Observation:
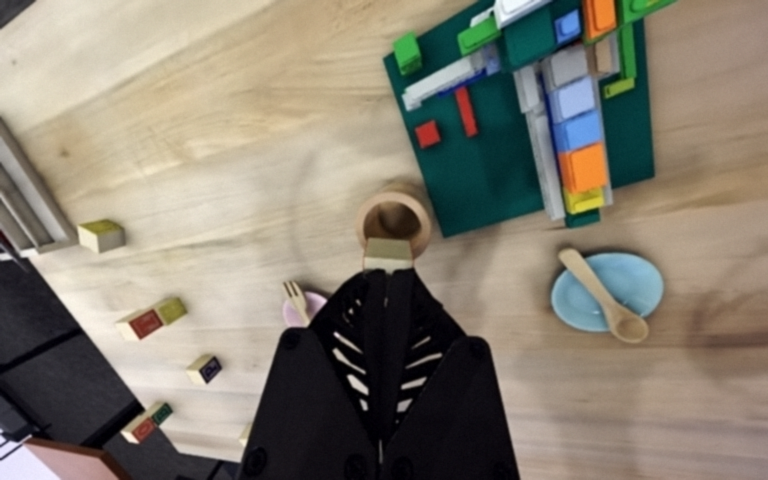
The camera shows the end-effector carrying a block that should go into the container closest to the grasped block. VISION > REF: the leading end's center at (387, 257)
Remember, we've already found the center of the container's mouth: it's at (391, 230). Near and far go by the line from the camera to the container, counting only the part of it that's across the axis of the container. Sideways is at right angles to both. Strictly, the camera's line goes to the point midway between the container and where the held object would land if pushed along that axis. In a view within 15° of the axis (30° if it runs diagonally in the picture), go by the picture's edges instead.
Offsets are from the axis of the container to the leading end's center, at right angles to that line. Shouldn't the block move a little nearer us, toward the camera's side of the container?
Yes

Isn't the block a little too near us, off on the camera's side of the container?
No

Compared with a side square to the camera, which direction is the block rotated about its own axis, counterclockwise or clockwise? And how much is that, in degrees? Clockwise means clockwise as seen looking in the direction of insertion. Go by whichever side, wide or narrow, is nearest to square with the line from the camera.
clockwise, 3°

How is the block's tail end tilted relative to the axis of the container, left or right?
right

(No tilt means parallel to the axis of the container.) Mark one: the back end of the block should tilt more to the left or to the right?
left

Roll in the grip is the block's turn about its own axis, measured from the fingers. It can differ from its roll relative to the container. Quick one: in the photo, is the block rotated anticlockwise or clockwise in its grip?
It's rotated clockwise in its grip.

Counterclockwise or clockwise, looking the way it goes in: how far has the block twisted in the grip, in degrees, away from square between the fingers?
clockwise, 2 degrees
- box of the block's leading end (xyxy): [366, 237, 410, 275]
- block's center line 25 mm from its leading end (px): (386, 276)
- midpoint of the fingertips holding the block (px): (387, 266)
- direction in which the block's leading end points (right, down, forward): [0.03, -0.42, 0.91]
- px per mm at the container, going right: 1.3
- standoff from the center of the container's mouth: 12.2 mm
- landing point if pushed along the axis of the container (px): (390, 250)
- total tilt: 11°
